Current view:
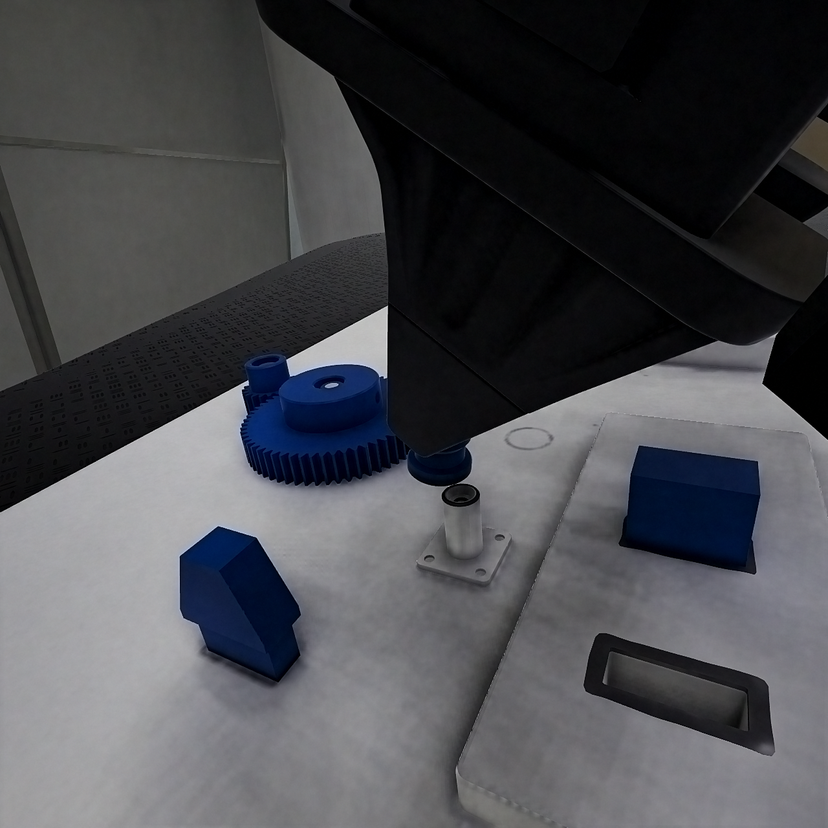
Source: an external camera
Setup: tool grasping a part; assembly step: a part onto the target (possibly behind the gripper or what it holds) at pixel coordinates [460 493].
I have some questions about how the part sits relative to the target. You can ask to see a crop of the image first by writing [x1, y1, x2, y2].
[370, 390, 510, 530]
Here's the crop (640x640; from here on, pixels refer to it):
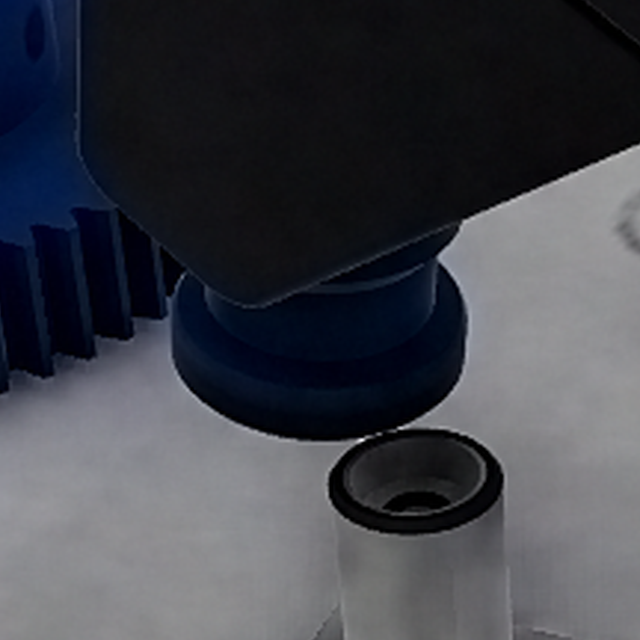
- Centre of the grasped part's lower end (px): x=317, y=353
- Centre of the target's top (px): x=414, y=473
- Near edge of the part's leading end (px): x=321, y=447
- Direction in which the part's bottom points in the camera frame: [-0.01, 0.85, 0.52]
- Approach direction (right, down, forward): [0.11, 0.90, 0.43]
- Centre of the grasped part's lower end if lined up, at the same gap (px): x=410, y=425
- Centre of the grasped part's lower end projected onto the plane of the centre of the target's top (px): x=321, y=398
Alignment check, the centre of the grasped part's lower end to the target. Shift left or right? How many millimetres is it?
Right, 4.2 mm
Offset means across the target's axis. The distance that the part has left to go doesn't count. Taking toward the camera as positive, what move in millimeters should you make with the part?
7.3 mm
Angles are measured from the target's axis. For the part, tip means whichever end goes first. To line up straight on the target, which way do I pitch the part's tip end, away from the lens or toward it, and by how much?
Toward the lens, 6°
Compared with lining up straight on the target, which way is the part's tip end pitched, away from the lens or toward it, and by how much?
Away from the lens, 6°
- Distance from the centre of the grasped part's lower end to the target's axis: 8.4 mm
